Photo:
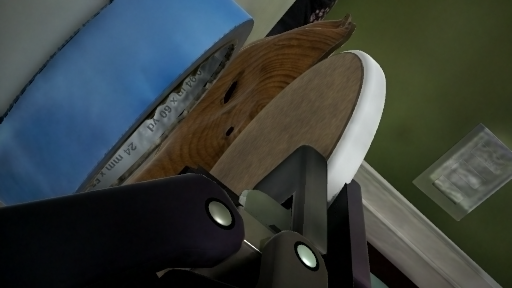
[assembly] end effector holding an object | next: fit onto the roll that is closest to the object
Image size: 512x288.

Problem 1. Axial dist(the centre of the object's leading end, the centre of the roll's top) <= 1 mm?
no
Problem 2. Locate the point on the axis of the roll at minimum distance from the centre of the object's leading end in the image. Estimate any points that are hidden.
[227, 193]
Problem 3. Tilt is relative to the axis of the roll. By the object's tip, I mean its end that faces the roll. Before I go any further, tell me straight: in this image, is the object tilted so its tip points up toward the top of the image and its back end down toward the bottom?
No
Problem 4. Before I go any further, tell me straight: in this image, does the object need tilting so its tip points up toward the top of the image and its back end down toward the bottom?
Yes
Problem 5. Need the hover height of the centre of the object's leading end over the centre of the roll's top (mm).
31.0 mm
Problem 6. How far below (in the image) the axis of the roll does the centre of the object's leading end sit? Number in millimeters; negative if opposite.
-9.5
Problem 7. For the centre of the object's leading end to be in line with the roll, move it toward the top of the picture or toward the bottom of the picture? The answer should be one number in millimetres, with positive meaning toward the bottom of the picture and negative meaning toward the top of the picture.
9.5
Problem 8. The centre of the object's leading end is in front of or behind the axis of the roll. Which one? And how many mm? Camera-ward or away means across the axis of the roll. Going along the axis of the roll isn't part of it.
Can't tell exactly from this view: probably between 11.0 mm in front and 2.0 mm behind. A closer look or another angle would help.
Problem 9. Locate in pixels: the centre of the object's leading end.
[248, 172]
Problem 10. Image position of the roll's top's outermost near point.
[138, 119]
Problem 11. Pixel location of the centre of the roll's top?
[157, 130]
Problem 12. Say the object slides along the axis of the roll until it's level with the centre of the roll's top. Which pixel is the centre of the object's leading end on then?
[176, 107]
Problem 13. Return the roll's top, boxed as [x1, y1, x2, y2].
[47, 19, 256, 240]
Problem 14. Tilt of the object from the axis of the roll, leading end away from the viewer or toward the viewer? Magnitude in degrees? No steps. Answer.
toward, 11°
